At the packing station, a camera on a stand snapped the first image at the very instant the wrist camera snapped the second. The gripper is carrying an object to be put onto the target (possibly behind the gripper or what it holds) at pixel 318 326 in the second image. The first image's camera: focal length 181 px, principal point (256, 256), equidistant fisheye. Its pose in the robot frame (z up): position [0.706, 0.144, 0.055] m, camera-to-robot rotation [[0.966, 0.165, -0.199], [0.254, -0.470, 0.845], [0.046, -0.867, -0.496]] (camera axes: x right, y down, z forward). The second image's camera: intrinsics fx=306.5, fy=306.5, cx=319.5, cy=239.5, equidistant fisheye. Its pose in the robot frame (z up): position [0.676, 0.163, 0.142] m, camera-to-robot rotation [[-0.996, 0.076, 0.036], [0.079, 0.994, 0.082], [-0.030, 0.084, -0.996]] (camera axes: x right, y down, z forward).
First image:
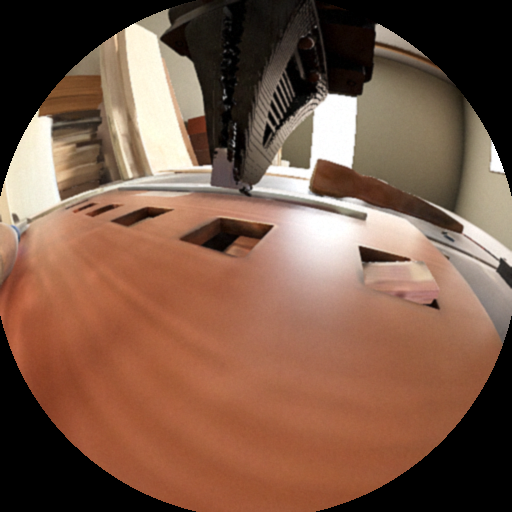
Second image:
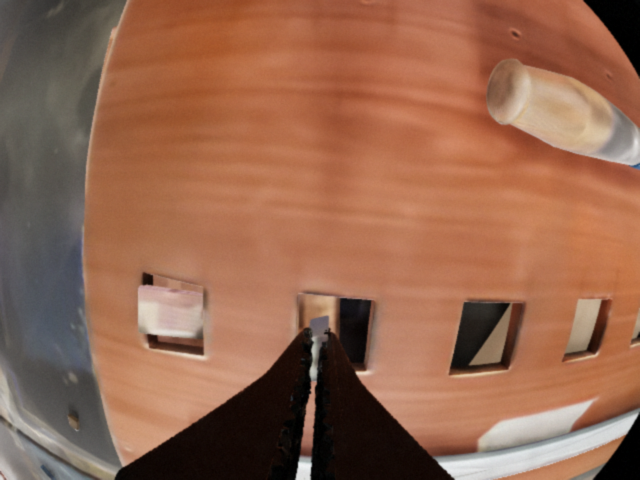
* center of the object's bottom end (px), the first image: (232, 188)
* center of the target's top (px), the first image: (242, 253)
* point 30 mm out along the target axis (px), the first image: (243, 185)
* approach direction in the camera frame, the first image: [-0.05, 0.87, 0.50]
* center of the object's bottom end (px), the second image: (317, 337)
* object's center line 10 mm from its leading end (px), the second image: (315, 355)
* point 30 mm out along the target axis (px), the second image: (315, 357)
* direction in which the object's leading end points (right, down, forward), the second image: [0.05, -0.28, 0.96]
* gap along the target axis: 29.9 mm
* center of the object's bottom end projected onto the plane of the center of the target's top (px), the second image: (320, 310)
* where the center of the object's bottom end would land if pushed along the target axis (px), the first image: (233, 261)

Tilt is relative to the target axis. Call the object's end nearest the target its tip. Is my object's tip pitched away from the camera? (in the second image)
No.

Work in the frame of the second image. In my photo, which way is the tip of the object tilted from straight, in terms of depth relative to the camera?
Toward the camera

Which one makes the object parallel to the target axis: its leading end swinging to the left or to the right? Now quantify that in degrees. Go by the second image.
0°

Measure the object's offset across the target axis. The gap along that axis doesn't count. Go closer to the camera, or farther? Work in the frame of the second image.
Farther.

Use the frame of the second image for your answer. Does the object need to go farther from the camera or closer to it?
Farther from the camera, by 7.7 mm.

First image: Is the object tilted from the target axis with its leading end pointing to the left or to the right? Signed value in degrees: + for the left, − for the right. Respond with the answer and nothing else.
6

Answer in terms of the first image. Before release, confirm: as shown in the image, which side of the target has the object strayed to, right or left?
Left

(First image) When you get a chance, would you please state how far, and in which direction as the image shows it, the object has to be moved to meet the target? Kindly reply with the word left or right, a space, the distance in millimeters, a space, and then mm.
right 3.9 mm
